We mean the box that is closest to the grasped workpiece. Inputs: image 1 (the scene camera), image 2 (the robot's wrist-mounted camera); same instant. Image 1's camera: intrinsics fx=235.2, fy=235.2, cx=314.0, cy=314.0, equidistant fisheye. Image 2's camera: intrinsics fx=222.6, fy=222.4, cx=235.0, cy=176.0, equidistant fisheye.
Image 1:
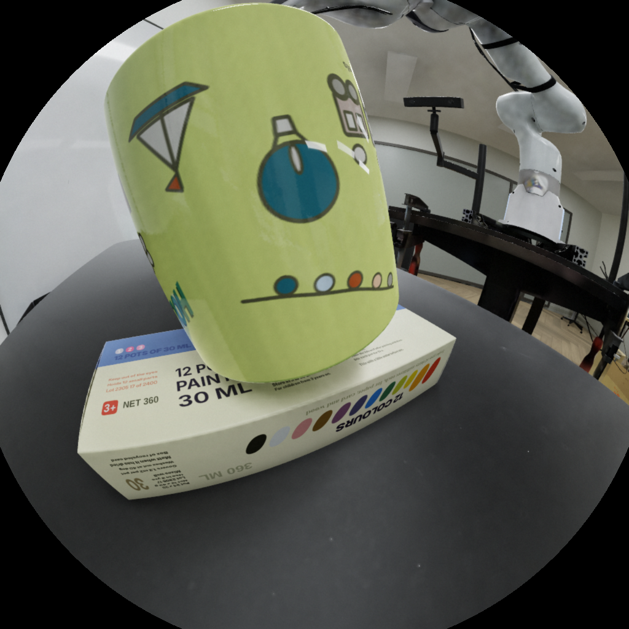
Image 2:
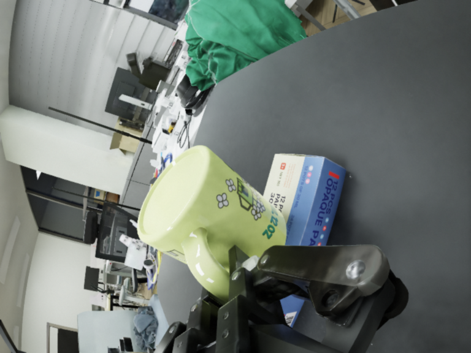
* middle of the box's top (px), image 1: (295, 344)
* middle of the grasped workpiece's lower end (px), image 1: (293, 304)
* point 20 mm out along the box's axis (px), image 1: (298, 308)
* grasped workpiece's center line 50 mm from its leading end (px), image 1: (254, 185)
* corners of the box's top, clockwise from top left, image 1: (103, 340), (385, 296), (457, 337), (73, 453)
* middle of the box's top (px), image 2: (268, 251)
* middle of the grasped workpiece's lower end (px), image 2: (247, 242)
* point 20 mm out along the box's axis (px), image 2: (253, 249)
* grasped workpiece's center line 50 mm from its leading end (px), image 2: (211, 219)
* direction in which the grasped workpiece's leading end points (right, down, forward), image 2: [0.64, 0.56, 0.52]
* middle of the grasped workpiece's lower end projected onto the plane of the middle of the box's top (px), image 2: (267, 244)
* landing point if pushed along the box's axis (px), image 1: (290, 352)

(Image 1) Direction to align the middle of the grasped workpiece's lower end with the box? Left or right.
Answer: right

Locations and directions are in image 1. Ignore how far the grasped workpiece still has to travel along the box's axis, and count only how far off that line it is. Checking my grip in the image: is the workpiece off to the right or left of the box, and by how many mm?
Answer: Left, 2 mm

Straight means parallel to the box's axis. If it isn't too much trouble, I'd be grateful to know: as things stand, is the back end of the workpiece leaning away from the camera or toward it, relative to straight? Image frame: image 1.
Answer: Toward

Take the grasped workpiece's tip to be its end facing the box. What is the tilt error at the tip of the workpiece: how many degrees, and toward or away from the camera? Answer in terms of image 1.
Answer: 6° away from the camera

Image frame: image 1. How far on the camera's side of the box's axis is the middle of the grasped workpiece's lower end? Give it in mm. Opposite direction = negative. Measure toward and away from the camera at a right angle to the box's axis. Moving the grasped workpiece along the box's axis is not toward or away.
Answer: 7

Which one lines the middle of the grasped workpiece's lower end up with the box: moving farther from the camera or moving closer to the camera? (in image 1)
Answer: farther

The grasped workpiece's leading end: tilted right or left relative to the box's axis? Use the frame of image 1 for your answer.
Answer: right

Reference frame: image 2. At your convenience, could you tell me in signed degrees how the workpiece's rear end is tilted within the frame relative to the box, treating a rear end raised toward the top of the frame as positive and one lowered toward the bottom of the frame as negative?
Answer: +18°

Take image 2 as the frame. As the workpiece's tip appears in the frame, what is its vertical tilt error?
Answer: Tip tilted down
